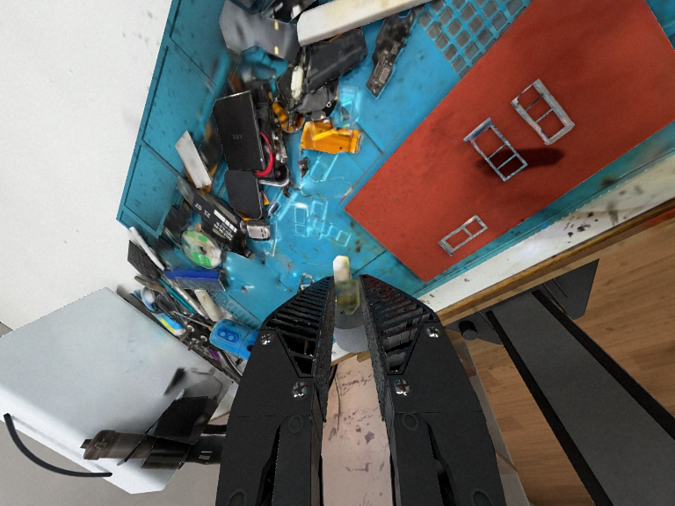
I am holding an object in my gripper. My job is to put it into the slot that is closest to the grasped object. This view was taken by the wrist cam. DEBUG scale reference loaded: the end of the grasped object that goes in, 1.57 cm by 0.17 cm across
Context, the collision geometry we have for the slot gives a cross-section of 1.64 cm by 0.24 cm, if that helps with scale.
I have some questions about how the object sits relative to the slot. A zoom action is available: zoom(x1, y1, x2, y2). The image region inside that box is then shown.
zoom(290, 250, 390, 350)
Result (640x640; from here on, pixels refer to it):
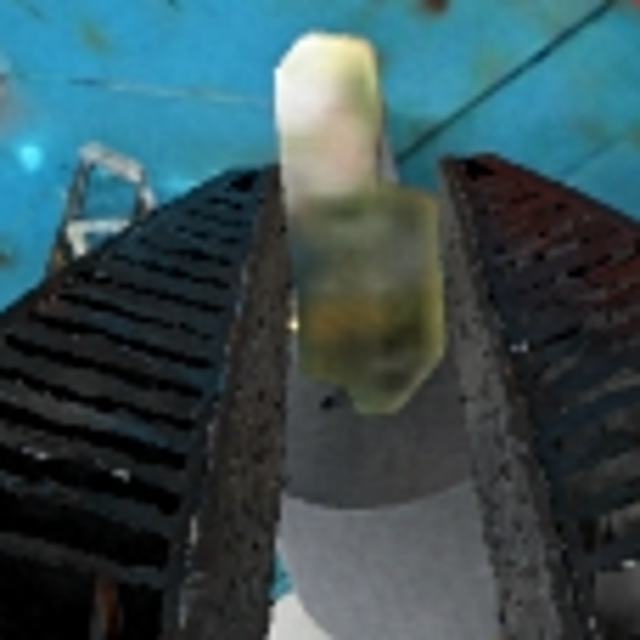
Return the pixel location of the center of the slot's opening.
[391, 387]
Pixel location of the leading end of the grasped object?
[385, 411]
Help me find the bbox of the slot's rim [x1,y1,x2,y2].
[320, 364, 463, 410]
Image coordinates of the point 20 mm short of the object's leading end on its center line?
[351, 259]
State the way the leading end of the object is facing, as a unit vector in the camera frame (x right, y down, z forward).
[0.20, 0.88, 0.43]
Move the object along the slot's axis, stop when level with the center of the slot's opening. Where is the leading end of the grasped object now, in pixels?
[388, 418]
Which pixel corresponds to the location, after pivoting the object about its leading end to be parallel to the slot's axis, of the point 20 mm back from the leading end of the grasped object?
[335, 256]
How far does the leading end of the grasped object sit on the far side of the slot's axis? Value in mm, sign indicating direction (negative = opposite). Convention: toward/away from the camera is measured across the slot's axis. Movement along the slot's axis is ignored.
-4.8
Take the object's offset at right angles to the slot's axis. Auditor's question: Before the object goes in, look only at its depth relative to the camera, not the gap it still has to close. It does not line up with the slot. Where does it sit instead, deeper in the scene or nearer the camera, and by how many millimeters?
Nearer the camera, 4.8 mm
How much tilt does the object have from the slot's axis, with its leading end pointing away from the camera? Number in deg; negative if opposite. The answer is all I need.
4
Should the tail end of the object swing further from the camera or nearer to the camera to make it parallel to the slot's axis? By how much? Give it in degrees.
further, 4°
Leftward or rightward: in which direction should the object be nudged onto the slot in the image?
Rightward
